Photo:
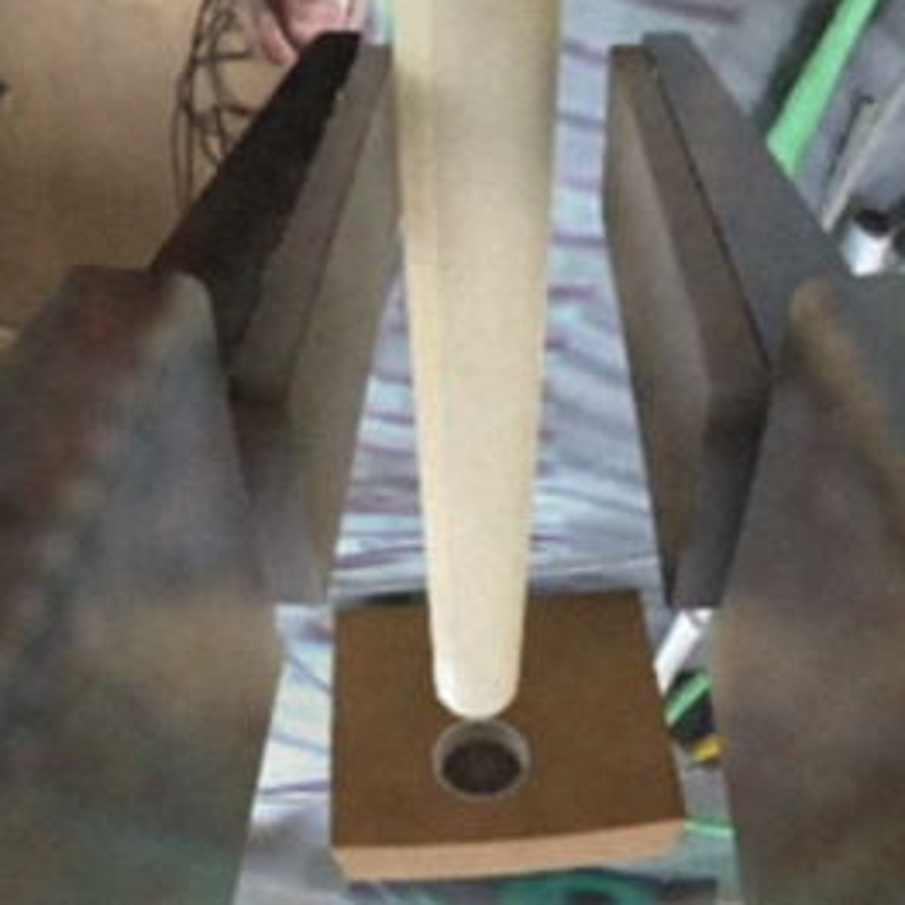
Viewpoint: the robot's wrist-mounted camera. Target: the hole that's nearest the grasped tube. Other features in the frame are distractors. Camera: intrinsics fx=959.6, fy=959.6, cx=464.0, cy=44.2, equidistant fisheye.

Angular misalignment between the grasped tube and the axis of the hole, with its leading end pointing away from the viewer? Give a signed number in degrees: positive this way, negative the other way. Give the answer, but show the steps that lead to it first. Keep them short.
If it were straight, the grasped tube would be seen about 25° from end-on
It's seen about 23° from end-on
Its tail end leans 25 - 23 = 2° toward the viewer, so its leading end points away from the viewer
Answer: 2
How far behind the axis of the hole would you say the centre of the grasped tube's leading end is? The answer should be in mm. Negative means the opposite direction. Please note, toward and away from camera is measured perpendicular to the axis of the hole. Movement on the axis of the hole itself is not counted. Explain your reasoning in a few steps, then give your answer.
Leading end at [476, 684], hole at [480, 758]
Gap along the axis ≈ 57.8 mm
Pushed straight in, it lands at [480, 779]
Its miss has a component of 21.3 px toward the viewer
Scale that way ≈ 3.68 px/mm
Offset = 21.3 / 3.68 = 5.8 mm
Answer: -5.8
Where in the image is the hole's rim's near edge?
[482, 796]
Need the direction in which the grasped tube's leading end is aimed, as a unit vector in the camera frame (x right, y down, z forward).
[0.01, 0.88, 0.48]
